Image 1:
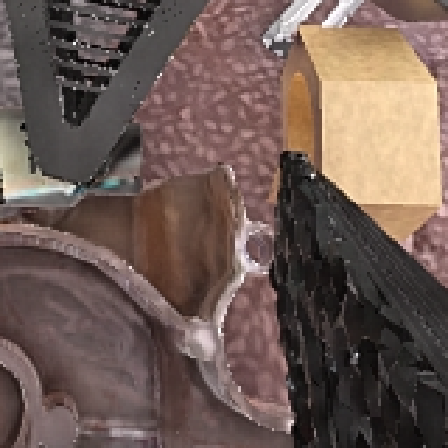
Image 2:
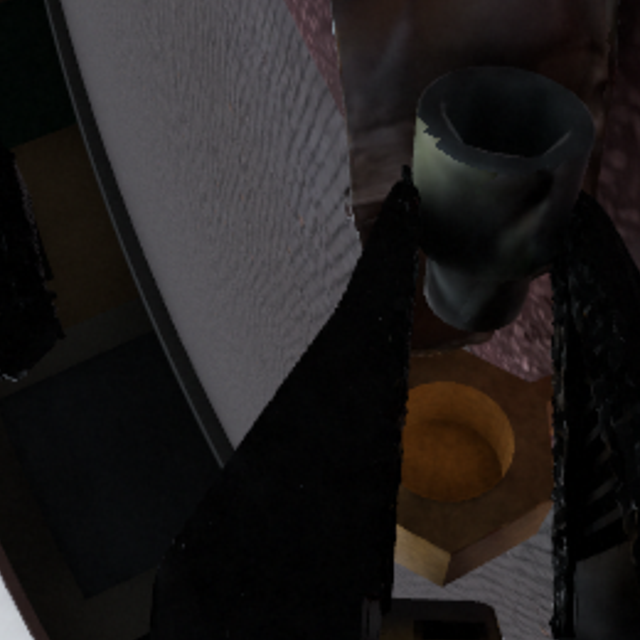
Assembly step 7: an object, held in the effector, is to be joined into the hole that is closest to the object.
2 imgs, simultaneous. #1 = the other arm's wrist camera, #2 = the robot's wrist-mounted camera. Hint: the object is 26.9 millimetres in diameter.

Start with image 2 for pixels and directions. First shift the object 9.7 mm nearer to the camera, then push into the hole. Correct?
Yes. It's already straight, so go ahead.
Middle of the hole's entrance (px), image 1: (299,129)
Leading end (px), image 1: (142,158)
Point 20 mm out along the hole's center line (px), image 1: (227,127)
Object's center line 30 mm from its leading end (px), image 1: (36,156)
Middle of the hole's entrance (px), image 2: (447,439)
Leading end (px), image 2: (475,292)
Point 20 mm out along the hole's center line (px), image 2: (454,397)
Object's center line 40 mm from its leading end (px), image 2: (505,126)
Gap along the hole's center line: 43.5 mm
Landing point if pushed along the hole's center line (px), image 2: (455,404)
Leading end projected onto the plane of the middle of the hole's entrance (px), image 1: (297,163)
